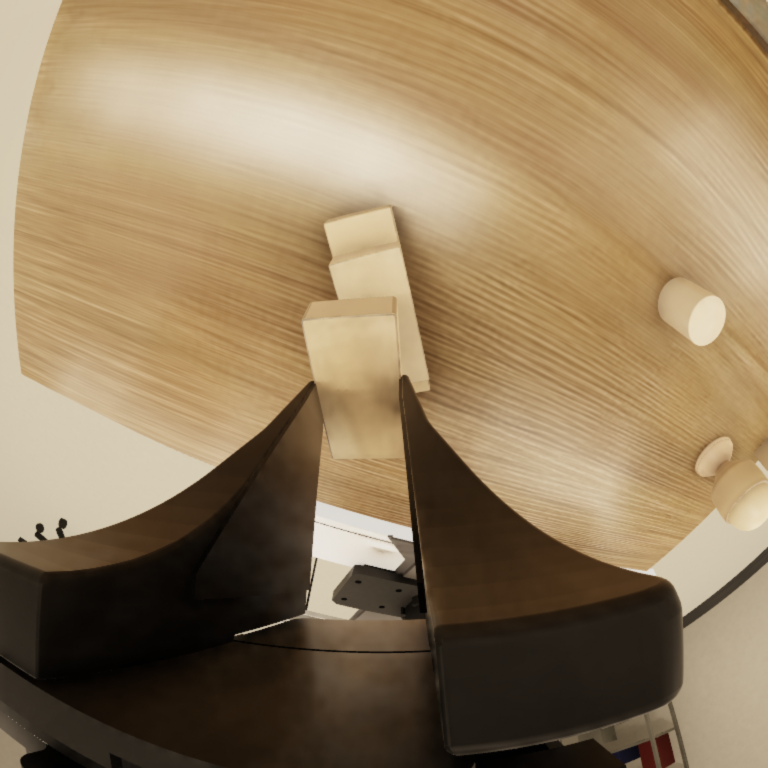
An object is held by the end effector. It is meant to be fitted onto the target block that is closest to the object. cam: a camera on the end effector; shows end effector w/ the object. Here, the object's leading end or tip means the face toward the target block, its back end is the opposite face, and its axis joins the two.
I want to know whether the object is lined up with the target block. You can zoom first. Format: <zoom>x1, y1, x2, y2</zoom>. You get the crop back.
<zoom>220, 160, 520, 460</zoom>
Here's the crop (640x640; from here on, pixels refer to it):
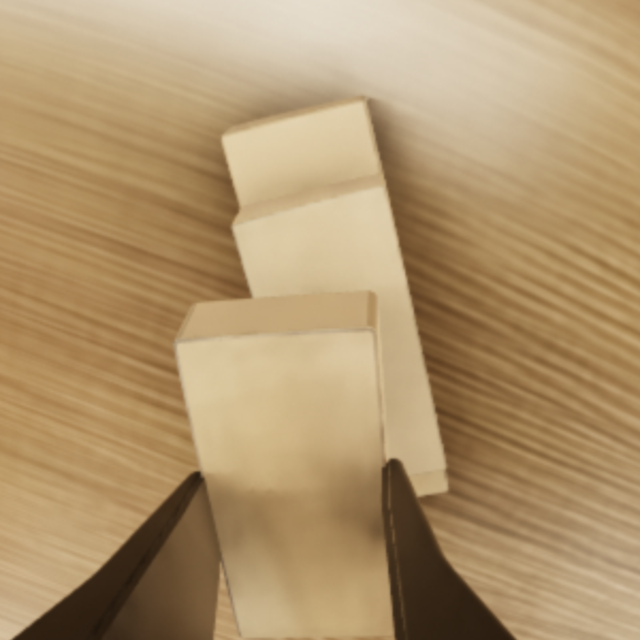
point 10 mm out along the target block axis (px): (343, 373)
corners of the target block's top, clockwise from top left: (226, 221), (385, 183), (448, 470), (311, 497)
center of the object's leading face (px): (303, 458)
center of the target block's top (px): (345, 352)
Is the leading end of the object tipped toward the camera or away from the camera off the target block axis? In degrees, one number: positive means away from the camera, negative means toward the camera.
-3
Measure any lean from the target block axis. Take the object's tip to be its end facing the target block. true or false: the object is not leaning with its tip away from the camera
true
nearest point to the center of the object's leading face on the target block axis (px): (341, 410)
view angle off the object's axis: 33°
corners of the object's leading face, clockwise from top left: (190, 302), (377, 288), (396, 585), (246, 590)
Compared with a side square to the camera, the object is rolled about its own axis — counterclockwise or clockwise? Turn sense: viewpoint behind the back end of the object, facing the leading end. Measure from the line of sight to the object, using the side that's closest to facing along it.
counterclockwise
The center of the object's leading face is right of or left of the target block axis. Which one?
left
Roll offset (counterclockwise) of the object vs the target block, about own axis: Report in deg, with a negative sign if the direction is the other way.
-9
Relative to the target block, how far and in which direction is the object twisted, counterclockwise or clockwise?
It's twisted 9° clockwise.
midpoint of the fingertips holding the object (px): (292, 479)
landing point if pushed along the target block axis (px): (311, 395)
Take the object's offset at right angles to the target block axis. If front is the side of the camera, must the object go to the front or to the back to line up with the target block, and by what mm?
To the front, 10 mm.
